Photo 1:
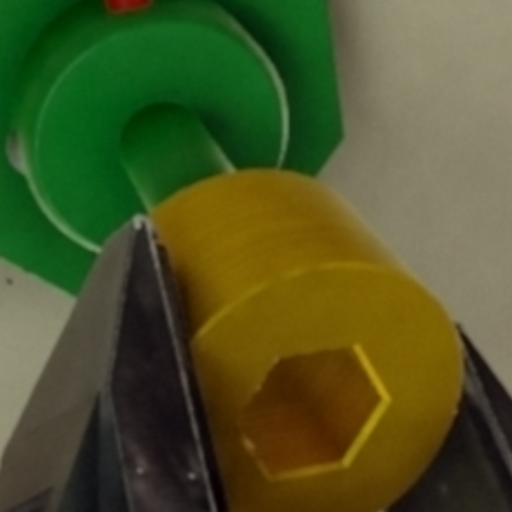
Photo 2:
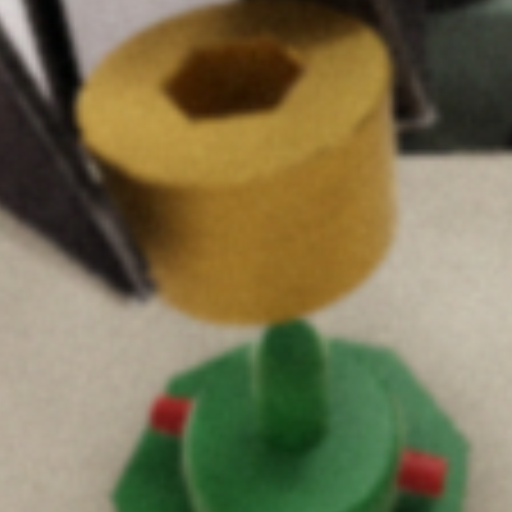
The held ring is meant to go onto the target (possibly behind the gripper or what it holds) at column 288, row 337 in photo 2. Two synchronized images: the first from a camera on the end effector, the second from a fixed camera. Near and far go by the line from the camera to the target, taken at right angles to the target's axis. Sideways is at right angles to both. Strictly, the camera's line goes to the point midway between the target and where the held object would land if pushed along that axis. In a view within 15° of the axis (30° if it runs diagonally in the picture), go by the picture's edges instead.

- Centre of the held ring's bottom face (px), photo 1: (237, 306)
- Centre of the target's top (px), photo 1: (201, 207)
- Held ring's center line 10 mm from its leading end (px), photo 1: (280, 366)
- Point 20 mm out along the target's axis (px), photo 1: (258, 299)
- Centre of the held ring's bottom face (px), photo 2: (266, 217)
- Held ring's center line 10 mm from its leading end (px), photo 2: (248, 139)
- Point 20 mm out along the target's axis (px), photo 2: (281, 202)
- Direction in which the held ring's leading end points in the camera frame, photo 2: [0.09, 0.75, 0.66]
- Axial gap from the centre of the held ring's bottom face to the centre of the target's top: 16.5 mm
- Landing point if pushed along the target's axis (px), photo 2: (274, 325)
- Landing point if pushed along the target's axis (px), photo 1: (191, 229)
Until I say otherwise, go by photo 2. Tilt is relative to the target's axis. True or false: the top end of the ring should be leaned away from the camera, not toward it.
True
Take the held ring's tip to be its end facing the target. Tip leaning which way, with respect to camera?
Away from the camera.
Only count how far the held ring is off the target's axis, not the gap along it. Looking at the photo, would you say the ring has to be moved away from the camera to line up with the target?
No
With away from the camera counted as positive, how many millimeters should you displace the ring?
-1.9 mm
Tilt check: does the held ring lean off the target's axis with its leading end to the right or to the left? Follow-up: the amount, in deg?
6 deg right
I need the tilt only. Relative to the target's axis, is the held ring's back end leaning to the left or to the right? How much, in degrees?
6 deg left
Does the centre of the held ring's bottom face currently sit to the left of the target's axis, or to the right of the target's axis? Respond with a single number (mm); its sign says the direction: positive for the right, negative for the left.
-1.5
